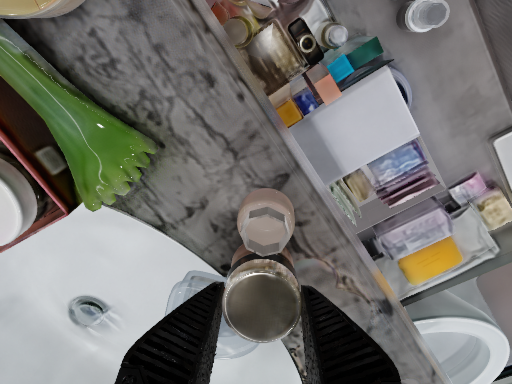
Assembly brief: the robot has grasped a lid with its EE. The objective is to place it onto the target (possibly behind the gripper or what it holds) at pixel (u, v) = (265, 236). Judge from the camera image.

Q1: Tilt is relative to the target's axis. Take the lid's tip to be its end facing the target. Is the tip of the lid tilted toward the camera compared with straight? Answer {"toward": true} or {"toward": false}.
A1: {"toward": false}

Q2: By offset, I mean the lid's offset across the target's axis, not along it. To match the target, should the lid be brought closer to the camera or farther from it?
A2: Closer

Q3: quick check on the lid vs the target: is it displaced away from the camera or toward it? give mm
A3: away from the camera, 1.6 mm
